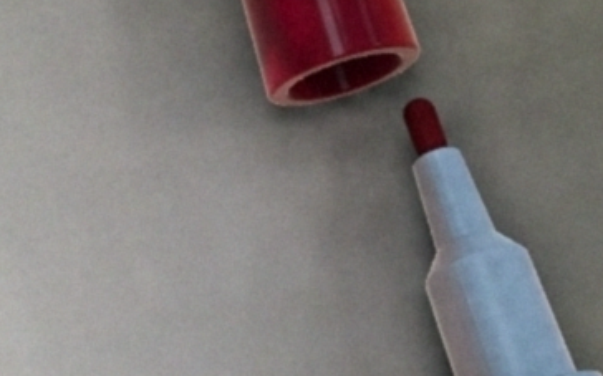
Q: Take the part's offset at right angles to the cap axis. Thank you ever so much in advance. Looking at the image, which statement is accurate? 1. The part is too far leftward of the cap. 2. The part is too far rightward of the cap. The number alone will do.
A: 2
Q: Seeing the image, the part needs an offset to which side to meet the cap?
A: The left
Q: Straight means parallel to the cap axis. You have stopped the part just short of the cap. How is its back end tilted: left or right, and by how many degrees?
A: Right, 2°
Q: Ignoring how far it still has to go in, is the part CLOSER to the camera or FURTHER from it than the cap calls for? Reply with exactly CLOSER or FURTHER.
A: FURTHER
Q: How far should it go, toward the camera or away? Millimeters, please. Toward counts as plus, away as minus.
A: +4.2 mm
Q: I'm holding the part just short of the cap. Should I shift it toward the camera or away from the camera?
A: I should shift it toward the camera.
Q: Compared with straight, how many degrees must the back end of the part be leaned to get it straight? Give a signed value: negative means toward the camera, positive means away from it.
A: +11°
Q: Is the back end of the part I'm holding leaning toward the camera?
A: Yes.
